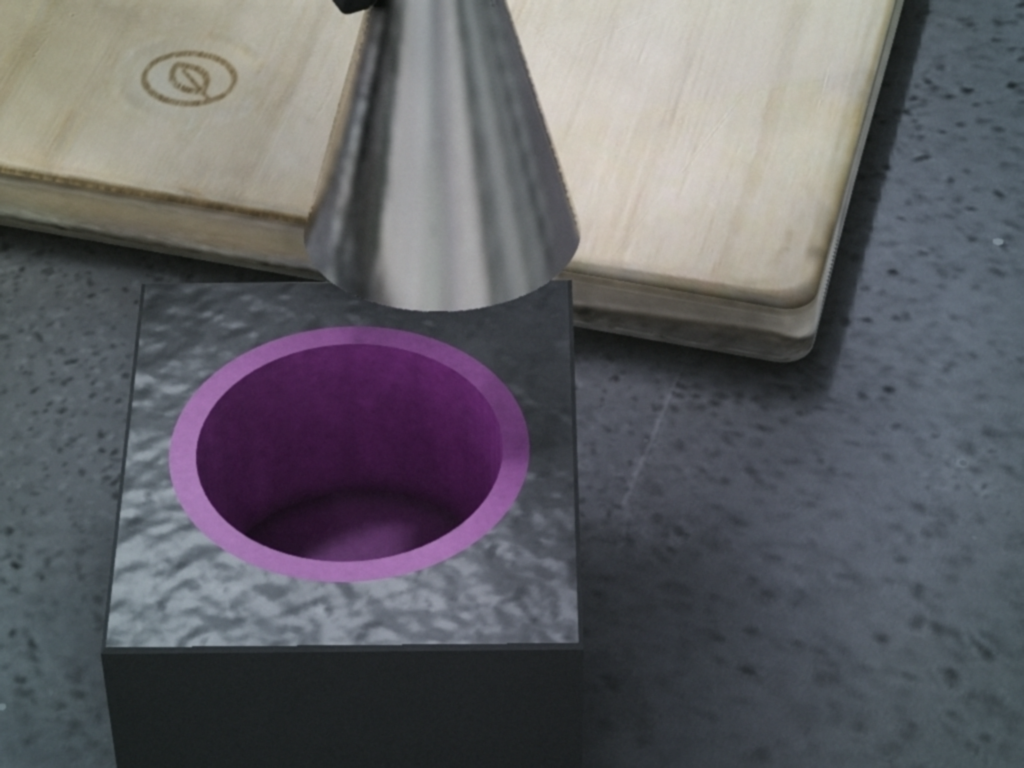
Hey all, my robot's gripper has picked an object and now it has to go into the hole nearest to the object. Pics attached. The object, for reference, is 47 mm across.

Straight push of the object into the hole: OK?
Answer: Not yet. Tilt the object's top 7 degrees closer to the camera, pivoting on its bottom. Shift the object 17 mm left and 26 mm closer to the camera. Then slide it straight in.
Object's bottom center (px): (442, 232)
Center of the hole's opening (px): (349, 449)
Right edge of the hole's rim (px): (502, 442)
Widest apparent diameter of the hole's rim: 307 px
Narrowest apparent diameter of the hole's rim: 216 px
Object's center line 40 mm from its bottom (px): (437, 27)
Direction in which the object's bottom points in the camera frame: [0.01, 0.80, 0.60]
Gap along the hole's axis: 25 mm
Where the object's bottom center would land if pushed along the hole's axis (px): (445, 340)
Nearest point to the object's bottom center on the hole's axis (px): (343, 340)
